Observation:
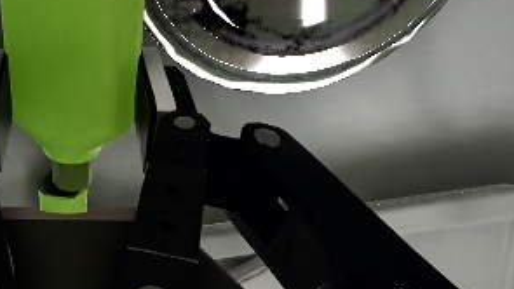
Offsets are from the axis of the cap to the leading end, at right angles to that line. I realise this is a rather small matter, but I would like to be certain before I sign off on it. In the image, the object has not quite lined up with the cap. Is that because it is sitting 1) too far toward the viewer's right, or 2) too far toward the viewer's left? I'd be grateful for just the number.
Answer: 1

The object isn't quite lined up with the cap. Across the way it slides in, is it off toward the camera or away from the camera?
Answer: toward

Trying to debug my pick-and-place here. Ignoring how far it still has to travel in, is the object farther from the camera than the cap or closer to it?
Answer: Closer

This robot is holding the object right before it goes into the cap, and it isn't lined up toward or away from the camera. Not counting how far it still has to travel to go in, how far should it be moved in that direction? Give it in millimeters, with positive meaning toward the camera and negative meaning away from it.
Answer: -3.3 mm
